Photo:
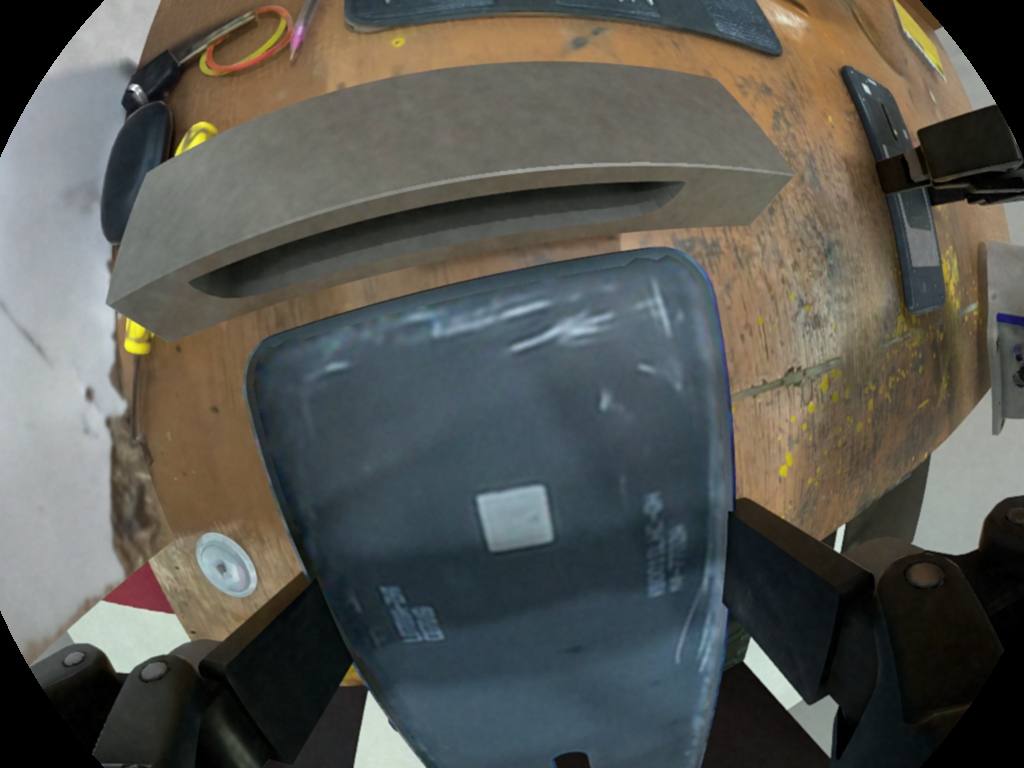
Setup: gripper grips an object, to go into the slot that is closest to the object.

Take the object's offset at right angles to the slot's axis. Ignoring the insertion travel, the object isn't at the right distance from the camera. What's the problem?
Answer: It's too far from the camera.
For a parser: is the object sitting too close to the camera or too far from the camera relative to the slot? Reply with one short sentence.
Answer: It is too far from the camera.
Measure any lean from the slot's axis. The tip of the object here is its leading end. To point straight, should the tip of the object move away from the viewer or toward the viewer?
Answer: away
